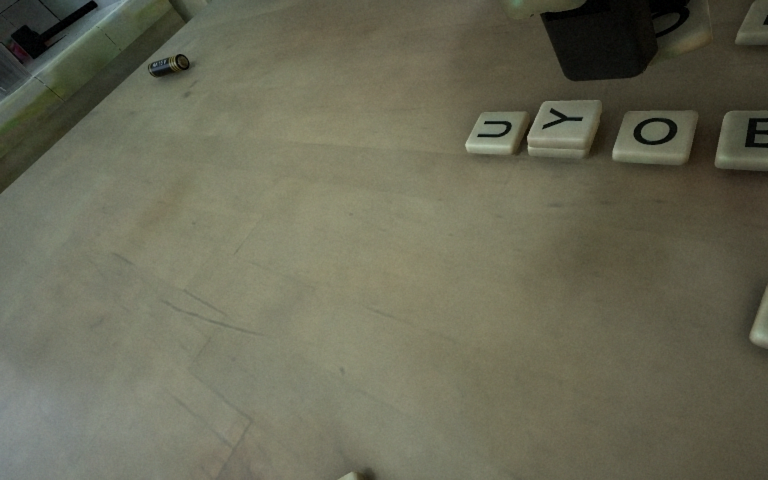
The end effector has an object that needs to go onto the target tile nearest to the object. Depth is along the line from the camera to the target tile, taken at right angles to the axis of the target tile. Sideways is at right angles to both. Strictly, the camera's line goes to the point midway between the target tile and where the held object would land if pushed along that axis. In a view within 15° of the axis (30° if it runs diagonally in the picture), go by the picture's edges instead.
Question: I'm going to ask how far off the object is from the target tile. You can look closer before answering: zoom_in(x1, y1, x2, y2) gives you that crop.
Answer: zoom_in(510, 0, 760, 250)
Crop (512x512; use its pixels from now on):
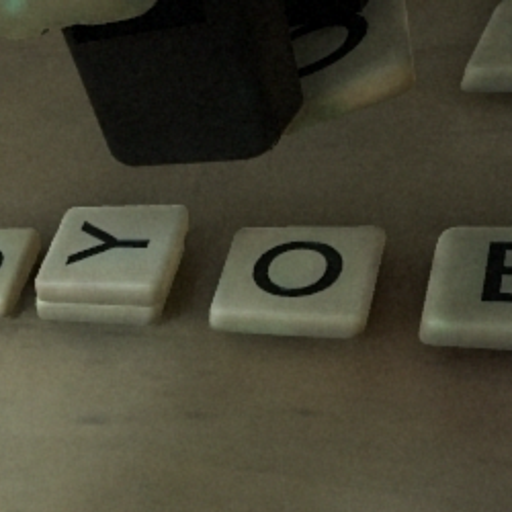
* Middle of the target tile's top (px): x=296, y=267
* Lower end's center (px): x=314, y=80
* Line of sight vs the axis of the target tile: 48°
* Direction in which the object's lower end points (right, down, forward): [0.62, 0.54, 0.56]
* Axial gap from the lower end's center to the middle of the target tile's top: 25 mm
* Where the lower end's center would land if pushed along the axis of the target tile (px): x=292, y=237
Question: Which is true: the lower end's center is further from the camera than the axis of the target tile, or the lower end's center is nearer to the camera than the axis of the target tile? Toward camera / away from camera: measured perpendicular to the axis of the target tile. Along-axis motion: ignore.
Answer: Further
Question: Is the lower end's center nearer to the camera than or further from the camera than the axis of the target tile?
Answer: Further
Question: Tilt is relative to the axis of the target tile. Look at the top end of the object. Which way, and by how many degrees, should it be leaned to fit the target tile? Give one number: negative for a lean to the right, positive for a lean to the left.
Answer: -16°
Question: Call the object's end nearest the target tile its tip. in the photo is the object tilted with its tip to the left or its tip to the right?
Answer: right
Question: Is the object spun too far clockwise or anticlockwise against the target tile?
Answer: anticlockwise
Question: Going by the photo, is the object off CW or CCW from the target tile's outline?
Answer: It's off 10° CCW.
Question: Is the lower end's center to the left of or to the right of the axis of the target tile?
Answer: Left
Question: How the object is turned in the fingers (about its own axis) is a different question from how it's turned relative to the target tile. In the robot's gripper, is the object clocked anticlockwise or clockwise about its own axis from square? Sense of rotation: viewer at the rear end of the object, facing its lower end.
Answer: Anticlockwise
